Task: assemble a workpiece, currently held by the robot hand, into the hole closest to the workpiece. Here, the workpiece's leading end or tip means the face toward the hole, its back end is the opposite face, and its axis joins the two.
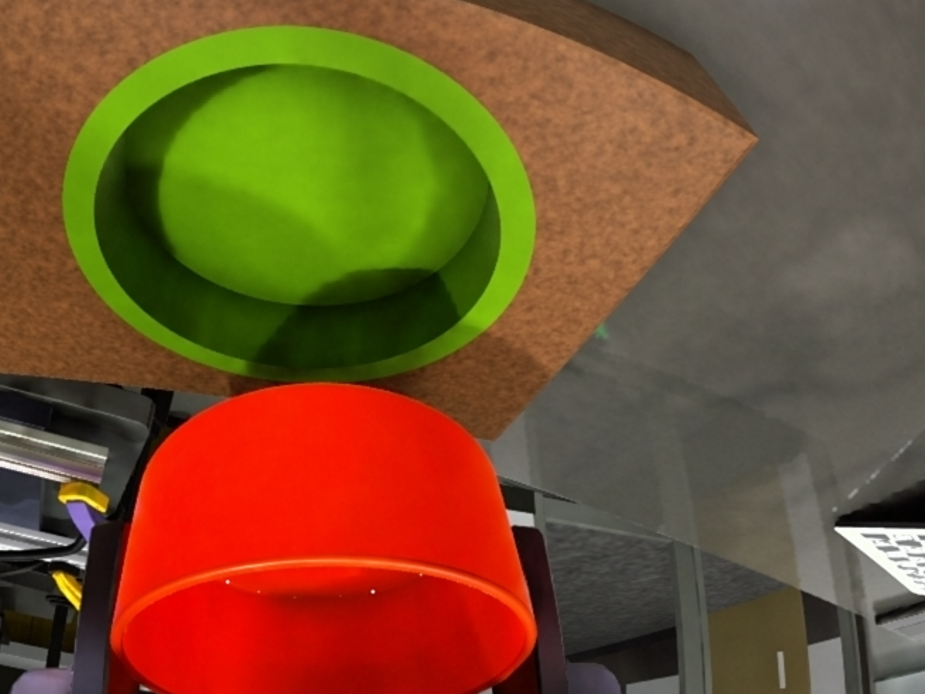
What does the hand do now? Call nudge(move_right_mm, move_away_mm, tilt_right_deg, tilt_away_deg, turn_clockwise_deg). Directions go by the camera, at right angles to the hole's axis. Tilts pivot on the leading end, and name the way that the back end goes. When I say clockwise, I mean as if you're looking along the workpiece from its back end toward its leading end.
nudge(-10.5, -31.8, -4, 14, 0)
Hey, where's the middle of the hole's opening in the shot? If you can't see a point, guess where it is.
(292, 249)
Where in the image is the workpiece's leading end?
(320, 508)
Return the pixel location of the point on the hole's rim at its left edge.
(95, 241)
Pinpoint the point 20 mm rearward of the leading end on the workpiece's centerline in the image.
(322, 598)
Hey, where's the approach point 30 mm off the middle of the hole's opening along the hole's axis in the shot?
(273, 379)
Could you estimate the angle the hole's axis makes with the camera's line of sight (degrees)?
43
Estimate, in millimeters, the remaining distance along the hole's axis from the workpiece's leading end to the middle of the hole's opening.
38.0 mm
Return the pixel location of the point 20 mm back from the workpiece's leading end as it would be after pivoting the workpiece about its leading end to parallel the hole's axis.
(312, 607)
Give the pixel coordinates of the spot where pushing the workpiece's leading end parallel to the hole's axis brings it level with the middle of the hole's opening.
(332, 355)
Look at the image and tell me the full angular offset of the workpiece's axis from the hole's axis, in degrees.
14
